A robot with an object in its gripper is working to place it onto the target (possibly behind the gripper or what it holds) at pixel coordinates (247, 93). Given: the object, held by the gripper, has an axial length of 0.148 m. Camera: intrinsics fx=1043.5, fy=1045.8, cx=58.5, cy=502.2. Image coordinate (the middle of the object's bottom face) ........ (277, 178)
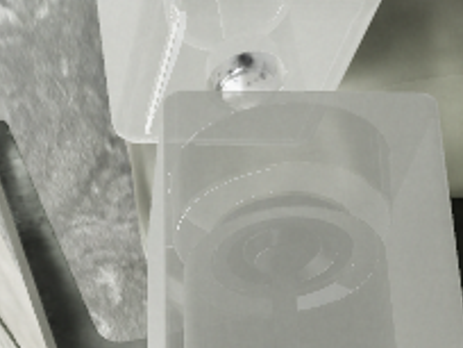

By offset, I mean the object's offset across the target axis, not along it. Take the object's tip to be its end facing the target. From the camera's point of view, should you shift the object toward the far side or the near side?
The far side

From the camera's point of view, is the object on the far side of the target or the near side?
The near side

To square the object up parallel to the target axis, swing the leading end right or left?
Left

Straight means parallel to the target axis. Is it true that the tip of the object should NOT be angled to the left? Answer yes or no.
no

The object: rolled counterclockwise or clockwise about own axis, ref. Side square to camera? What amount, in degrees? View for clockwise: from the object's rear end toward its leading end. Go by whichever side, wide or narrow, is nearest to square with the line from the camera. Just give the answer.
Clockwise, 12.2°

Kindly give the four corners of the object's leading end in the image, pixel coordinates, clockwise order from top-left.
(163, 86), (442, 89), (369, 251), (146, 248)

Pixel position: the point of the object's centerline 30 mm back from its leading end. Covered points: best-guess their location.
(285, 315)

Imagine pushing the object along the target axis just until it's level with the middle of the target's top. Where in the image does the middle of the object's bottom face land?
(257, 75)
